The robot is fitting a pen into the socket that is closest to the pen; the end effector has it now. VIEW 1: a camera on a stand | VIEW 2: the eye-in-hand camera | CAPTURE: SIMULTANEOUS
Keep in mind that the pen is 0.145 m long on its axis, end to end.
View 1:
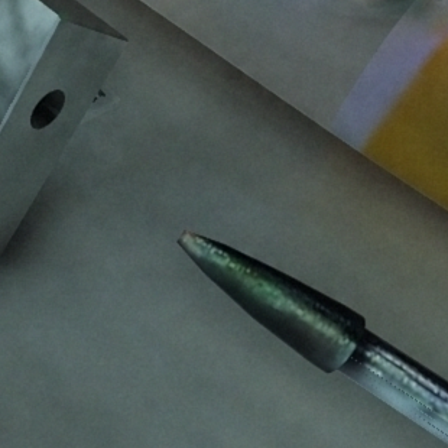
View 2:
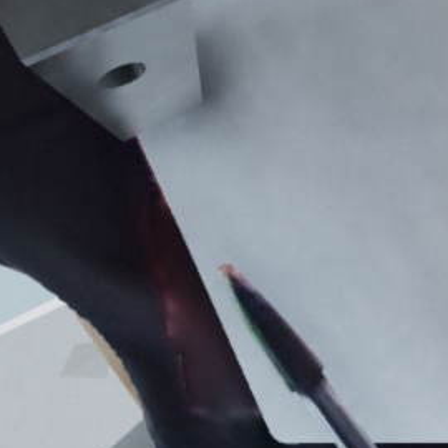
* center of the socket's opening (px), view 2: (122, 76)

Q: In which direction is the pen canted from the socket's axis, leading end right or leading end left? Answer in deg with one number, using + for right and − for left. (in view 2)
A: -12
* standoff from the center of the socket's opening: 33 mm

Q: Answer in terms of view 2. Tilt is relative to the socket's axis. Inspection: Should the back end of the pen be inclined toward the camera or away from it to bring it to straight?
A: The back end should be inclined 5° away from the camera.

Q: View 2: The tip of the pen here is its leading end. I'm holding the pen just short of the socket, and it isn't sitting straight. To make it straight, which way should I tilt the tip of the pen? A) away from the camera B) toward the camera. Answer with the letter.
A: B
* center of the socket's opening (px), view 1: (47, 109)
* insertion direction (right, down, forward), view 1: [-0.71, -0.63, 0.33]
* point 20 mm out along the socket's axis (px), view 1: (127, 179)
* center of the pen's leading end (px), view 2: (222, 264)
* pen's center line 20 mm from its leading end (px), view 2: (282, 344)
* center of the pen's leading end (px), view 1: (180, 236)
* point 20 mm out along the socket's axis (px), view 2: (185, 202)
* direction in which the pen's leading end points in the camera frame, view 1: [-0.83, -0.53, 0.17]
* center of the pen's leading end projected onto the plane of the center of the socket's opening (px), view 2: (130, 76)

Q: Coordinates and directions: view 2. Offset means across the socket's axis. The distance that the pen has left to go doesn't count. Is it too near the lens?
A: No

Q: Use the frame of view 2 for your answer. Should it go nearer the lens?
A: Yes
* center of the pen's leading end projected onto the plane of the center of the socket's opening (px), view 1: (46, 117)
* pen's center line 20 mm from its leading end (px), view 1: (290, 307)

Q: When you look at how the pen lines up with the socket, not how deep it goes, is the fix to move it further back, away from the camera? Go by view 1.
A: No
